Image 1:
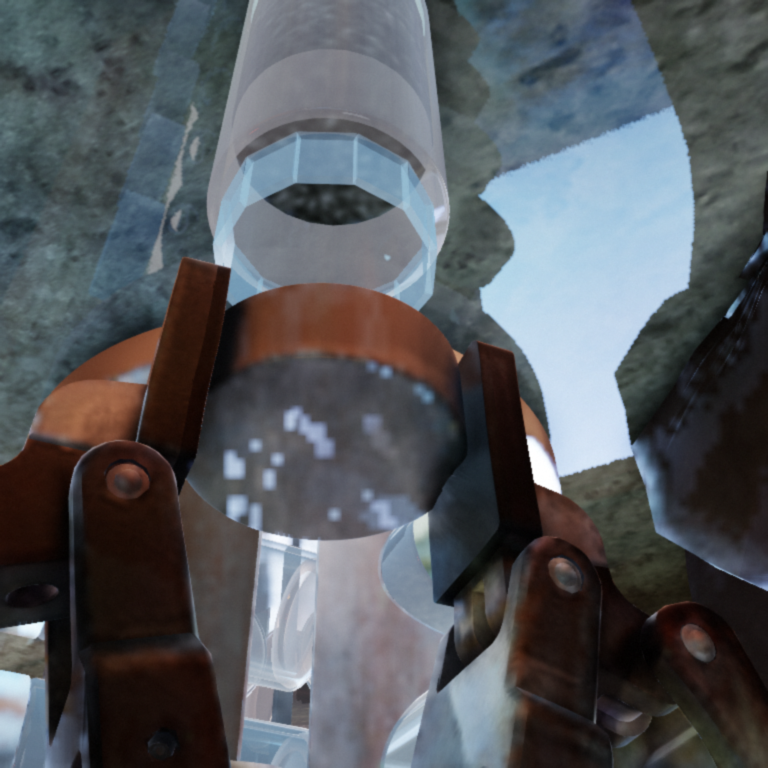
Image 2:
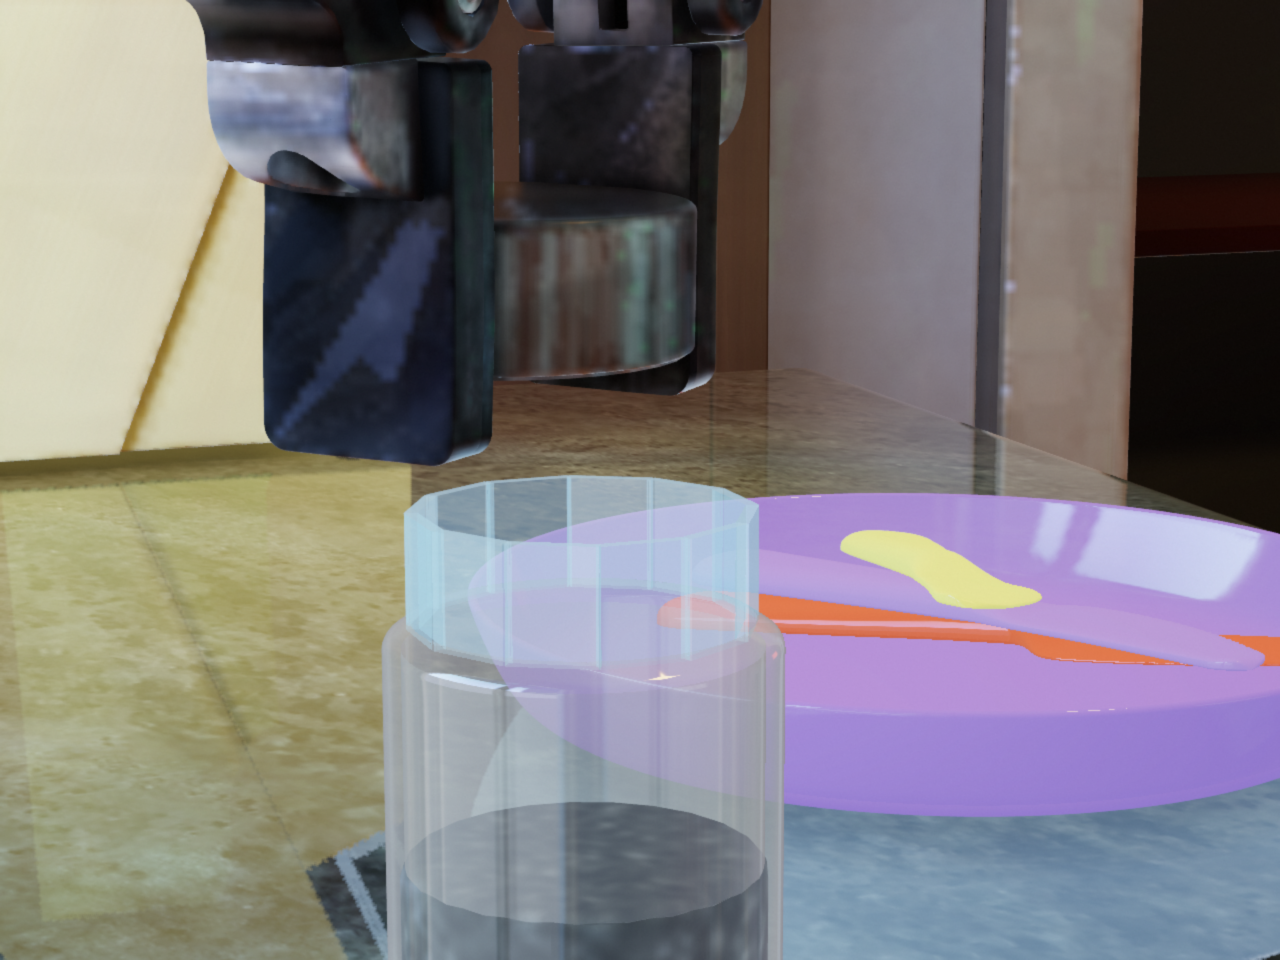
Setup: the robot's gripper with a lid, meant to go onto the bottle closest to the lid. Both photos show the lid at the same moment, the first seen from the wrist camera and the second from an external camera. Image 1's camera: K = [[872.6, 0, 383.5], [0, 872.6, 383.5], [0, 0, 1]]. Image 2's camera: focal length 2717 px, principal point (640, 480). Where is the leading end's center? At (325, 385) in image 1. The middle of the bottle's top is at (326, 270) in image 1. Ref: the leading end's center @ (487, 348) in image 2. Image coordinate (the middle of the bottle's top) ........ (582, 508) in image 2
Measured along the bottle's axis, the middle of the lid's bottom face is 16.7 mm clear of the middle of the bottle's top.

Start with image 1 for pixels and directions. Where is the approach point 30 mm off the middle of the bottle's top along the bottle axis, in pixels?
(319, 405)

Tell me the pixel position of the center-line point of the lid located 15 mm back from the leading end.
(322, 458)

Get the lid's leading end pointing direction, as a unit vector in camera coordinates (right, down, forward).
[-0.02, -0.72, 0.70]

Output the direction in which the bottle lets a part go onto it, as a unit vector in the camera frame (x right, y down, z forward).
[-0.01, -0.73, 0.69]

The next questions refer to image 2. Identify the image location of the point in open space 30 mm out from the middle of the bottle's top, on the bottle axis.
(581, 220)

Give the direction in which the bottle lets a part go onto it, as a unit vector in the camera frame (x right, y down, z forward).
[0.00, 0.98, 0.19]

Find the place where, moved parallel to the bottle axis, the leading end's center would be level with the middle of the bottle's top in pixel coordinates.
(489, 506)

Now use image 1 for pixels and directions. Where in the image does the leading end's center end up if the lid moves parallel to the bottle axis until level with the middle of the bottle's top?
(328, 314)

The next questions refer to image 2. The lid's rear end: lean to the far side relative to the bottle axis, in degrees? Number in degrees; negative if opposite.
-0.4

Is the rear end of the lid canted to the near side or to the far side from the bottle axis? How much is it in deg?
near side, 0.4°

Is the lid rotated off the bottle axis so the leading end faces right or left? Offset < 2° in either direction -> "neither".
neither

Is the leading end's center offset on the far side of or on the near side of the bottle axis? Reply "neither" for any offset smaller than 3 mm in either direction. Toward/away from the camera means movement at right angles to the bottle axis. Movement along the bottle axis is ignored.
neither

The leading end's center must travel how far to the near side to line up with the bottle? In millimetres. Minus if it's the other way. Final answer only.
1.5

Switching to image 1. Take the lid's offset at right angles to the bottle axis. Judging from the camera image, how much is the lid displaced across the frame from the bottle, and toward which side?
0.8 mm toward the right

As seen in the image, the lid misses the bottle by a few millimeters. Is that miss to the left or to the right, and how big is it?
To the right, 0.8 mm
